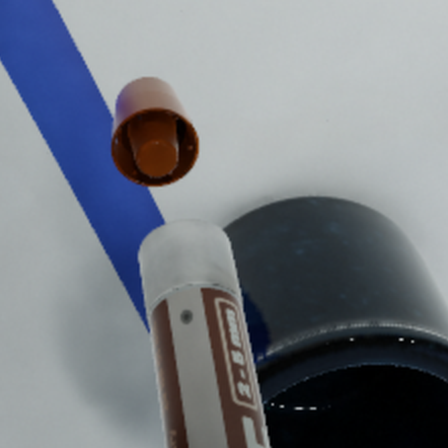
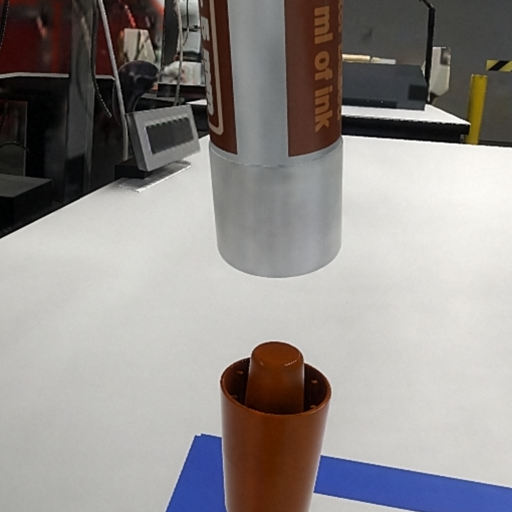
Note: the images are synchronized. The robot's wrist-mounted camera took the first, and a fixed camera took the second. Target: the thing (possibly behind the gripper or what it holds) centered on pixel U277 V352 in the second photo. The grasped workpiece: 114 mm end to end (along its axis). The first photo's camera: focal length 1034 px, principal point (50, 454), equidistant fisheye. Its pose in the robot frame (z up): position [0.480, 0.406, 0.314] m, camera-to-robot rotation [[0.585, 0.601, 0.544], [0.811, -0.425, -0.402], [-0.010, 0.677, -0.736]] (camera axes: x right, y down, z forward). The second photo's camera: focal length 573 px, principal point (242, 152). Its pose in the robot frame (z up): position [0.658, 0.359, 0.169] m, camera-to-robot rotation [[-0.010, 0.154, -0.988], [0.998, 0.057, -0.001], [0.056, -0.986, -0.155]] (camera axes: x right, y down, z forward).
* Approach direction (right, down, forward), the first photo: [0.01, -0.68, 0.74]
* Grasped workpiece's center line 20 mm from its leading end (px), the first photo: (198, 331)
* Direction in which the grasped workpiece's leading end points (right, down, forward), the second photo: [0.06, 0.92, 0.40]
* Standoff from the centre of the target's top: 21.9 mm
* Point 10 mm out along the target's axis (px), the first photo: (161, 182)
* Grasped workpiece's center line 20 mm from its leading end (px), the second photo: (274, 111)
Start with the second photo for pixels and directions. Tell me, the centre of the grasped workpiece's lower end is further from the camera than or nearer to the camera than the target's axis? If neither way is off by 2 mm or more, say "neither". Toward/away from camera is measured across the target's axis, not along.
Nearer
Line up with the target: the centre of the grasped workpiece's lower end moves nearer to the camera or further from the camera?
Further
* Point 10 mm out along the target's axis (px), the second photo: (281, 295)
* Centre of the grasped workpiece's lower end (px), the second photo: (278, 242)
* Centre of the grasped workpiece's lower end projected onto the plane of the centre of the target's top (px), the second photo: (269, 382)
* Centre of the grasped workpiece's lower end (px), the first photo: (184, 250)
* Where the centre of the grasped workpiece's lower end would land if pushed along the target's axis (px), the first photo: (174, 196)
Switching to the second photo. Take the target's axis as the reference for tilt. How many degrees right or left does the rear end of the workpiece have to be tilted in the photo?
5.0° right.
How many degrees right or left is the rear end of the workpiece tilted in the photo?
5.0° left.
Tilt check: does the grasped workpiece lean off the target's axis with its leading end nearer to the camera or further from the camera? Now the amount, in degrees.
15.0° further
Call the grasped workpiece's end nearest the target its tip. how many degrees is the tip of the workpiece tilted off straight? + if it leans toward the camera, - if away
-15.0°
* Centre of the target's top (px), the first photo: (157, 160)
